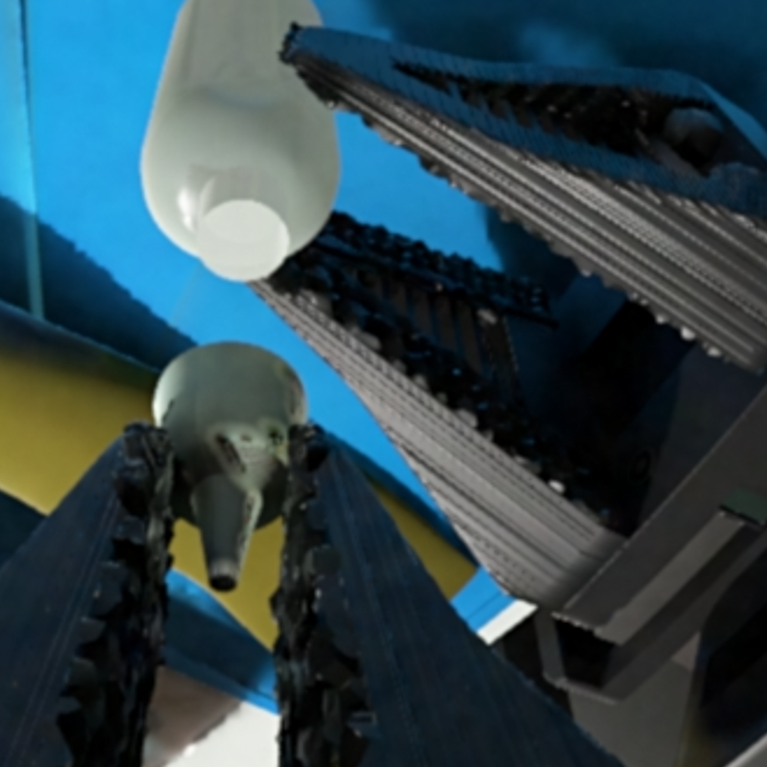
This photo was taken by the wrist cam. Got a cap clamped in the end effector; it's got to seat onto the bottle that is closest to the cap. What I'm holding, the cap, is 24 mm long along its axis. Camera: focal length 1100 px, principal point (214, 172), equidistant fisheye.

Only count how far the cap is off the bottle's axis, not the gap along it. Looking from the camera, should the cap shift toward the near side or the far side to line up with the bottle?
Near side
